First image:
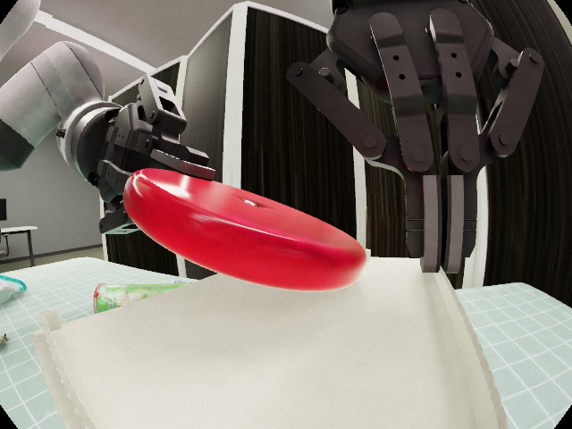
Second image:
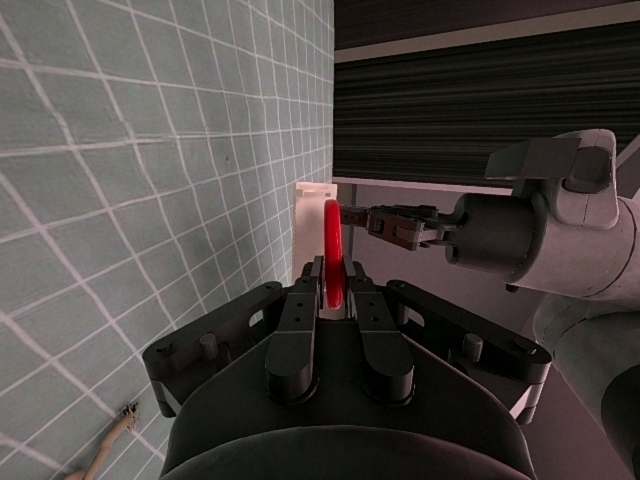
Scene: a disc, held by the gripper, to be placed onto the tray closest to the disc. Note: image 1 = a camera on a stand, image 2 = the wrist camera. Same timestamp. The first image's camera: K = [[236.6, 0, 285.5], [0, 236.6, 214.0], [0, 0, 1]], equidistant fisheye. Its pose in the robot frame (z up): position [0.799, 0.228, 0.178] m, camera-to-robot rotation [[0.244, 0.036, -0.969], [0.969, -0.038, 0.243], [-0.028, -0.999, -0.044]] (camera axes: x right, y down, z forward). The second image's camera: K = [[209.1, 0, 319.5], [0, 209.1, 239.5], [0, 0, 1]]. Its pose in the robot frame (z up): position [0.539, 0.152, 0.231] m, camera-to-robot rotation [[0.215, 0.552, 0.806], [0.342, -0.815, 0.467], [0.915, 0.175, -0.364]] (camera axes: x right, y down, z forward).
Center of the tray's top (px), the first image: (303, 301)
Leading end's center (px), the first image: (243, 230)
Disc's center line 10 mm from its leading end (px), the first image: (251, 207)
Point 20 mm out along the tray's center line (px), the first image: (302, 241)
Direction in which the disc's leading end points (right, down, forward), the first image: [-0.34, 0.93, 0.12]
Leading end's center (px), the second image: (325, 253)
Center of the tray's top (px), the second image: (317, 249)
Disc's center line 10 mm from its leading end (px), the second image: (336, 253)
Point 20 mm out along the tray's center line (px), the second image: (334, 253)
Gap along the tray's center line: 21.5 mm
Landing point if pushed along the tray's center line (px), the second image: (305, 249)
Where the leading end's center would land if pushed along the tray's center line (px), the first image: (246, 280)

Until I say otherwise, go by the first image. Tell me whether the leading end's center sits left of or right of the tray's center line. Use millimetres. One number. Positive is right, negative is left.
-20.6

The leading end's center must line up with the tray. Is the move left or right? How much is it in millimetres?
20.6 mm right

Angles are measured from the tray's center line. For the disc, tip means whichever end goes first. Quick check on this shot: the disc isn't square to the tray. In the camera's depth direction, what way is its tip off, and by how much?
Away from the camera, 6°

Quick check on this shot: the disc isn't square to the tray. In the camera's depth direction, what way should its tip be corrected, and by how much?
Toward the camera, 6°

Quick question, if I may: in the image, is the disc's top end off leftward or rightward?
It is off 21° rightward.

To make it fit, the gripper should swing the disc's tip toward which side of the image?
Right

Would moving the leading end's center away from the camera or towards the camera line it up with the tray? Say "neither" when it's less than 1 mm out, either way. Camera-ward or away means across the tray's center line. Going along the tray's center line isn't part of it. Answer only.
Towards

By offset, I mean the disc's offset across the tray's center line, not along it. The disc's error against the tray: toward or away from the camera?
Away
